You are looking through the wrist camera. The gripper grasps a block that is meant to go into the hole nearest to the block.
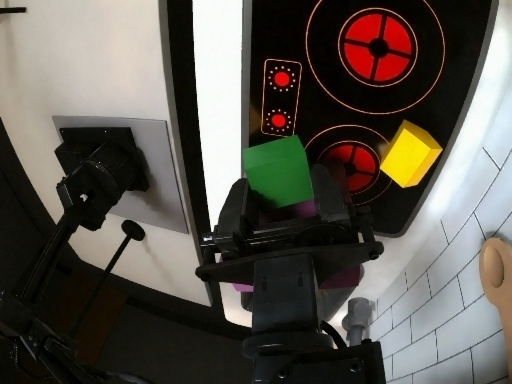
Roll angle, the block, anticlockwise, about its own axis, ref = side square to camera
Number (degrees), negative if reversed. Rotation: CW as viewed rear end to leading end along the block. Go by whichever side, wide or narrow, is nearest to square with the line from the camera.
-1

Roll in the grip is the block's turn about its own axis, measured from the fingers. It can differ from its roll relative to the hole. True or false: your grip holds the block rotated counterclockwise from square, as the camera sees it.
True

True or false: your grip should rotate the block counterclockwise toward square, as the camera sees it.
False

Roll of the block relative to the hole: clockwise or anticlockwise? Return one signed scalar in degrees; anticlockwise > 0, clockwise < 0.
12

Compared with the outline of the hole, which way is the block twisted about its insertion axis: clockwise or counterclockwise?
It's twisted counterclockwise.

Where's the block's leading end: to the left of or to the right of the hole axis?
right

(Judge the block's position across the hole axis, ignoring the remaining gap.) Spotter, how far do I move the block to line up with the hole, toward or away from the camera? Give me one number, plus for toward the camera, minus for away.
+19 mm

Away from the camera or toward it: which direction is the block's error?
Away from the camera.

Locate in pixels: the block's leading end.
(284, 193)

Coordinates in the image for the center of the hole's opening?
(273, 227)

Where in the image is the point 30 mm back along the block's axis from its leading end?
(274, 159)

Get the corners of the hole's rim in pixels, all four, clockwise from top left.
(247, 214), (304, 209), (303, 242), (240, 246)

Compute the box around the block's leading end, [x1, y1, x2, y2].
[257, 176, 314, 212]

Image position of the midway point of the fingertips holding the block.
(282, 183)

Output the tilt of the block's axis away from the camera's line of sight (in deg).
51 degrees

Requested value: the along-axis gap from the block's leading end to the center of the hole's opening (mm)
11 mm

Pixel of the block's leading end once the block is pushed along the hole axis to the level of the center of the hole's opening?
(287, 204)

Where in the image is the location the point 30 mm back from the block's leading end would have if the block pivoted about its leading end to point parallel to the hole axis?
(275, 158)
